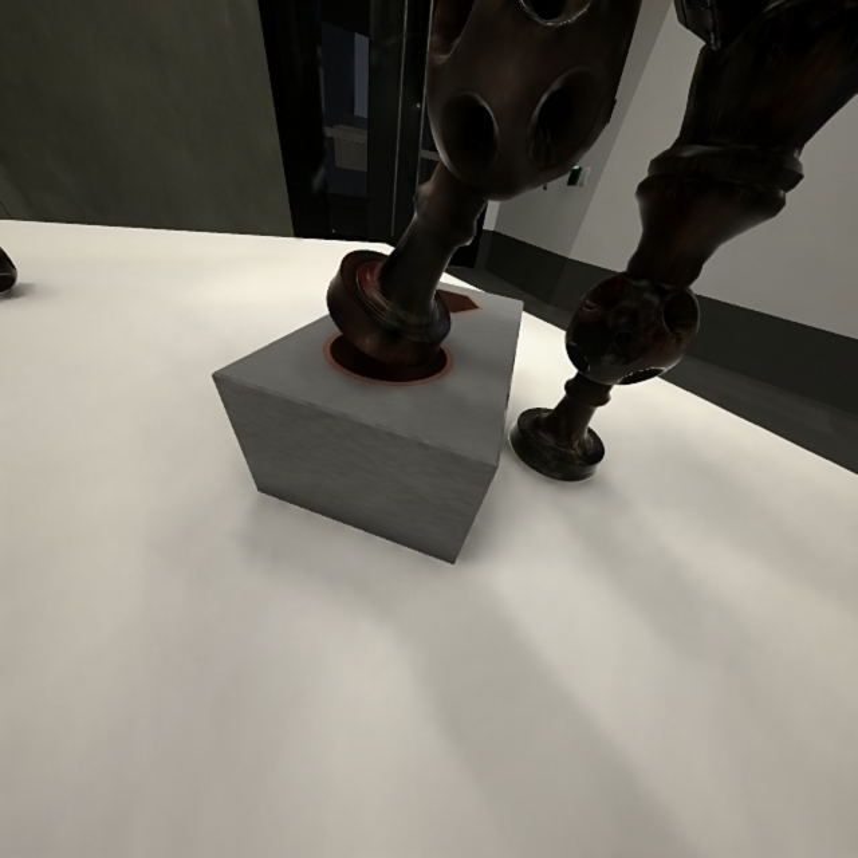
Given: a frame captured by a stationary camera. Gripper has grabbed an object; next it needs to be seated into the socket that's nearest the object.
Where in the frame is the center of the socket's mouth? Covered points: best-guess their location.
[390, 350]
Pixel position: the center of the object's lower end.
[385, 322]
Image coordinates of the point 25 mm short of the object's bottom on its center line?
[438, 226]
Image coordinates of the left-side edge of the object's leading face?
[325, 295]
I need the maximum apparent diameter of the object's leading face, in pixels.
125
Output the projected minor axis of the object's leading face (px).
71
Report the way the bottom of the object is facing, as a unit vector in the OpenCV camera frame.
[-0.51, 0.47, 0.72]
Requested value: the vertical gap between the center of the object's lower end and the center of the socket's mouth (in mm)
6.9
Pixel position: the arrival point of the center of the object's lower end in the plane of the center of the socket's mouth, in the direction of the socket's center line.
[384, 347]
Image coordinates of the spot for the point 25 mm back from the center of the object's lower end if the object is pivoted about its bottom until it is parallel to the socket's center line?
[391, 198]
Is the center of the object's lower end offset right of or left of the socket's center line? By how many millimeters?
1.6 mm left
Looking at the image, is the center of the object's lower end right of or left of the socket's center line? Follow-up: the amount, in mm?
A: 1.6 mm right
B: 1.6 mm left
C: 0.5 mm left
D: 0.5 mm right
B
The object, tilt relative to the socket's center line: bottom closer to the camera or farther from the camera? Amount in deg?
17° farther
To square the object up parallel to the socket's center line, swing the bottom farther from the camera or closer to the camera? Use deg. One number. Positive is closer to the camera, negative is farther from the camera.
17
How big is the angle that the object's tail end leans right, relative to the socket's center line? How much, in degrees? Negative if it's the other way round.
22
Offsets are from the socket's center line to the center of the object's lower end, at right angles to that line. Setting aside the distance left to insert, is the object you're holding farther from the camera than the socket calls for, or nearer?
Farther
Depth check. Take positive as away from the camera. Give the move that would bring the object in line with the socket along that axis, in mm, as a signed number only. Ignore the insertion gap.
-1.7
